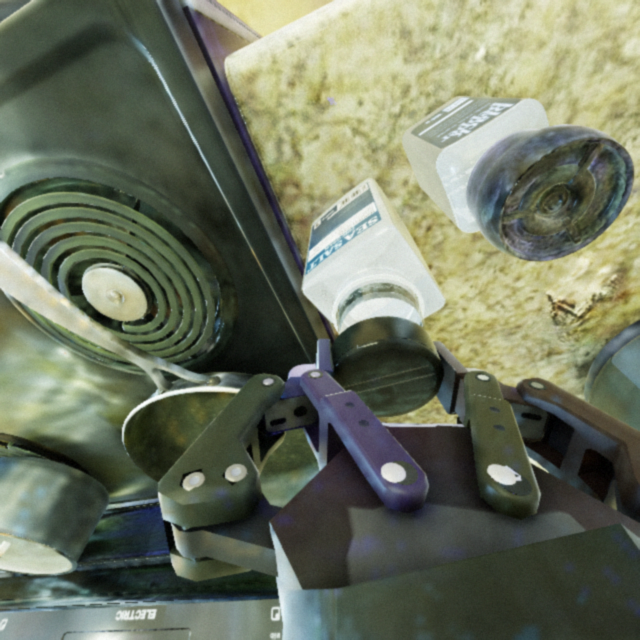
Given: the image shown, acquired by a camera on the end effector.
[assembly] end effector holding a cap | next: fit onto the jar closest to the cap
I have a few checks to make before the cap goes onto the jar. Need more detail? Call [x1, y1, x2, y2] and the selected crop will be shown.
[290, 230, 470, 410]
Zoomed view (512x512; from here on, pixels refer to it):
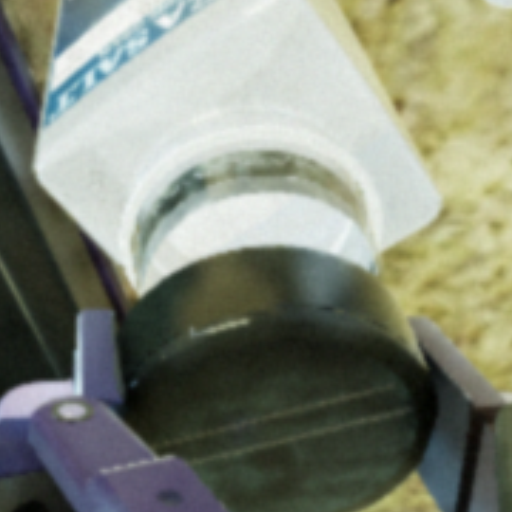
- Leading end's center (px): (257, 360)
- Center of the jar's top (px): (258, 288)
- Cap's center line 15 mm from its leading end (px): (270, 421)
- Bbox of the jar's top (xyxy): [137, 186, 384, 374]
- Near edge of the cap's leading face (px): (235, 246)
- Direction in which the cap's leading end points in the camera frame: [0.02, -0.61, 0.80]
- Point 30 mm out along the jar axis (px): (280, 397)
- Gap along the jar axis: 18 mm
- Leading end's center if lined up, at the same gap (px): (271, 349)
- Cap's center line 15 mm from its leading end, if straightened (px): (268, 420)

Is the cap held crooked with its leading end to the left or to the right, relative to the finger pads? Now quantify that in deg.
0°

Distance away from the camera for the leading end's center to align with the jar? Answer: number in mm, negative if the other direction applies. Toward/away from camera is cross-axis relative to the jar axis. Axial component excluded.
-2

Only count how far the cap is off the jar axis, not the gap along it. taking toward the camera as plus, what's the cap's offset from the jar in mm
-2 mm

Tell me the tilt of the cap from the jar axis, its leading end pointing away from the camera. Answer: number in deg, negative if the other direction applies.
-1

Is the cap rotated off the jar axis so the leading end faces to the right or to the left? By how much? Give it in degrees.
Left, 1°
